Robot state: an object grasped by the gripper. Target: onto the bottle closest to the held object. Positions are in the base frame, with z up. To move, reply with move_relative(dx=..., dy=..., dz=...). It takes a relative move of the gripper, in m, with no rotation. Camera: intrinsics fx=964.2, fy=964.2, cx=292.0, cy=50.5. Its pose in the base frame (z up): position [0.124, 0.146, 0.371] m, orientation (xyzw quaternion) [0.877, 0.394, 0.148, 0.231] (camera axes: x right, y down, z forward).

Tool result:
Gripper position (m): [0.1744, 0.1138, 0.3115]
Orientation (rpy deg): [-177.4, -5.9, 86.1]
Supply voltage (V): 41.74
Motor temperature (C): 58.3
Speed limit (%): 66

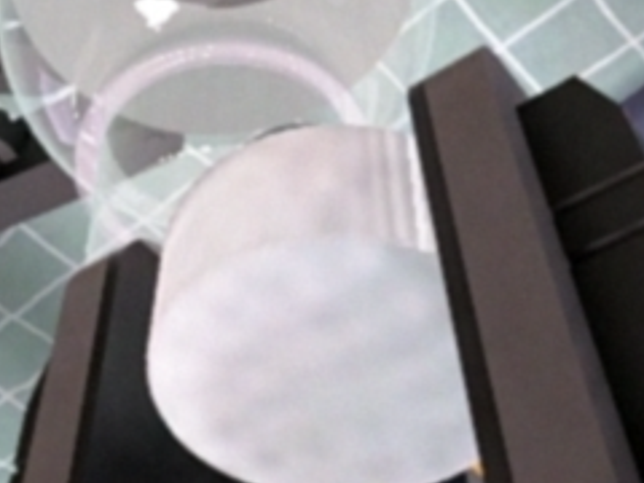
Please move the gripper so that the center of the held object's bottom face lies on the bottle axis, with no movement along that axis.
move_relative(dx=-0.0037, dy=-0.0093, dz=0.0000)
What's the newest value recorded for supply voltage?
41.74 V
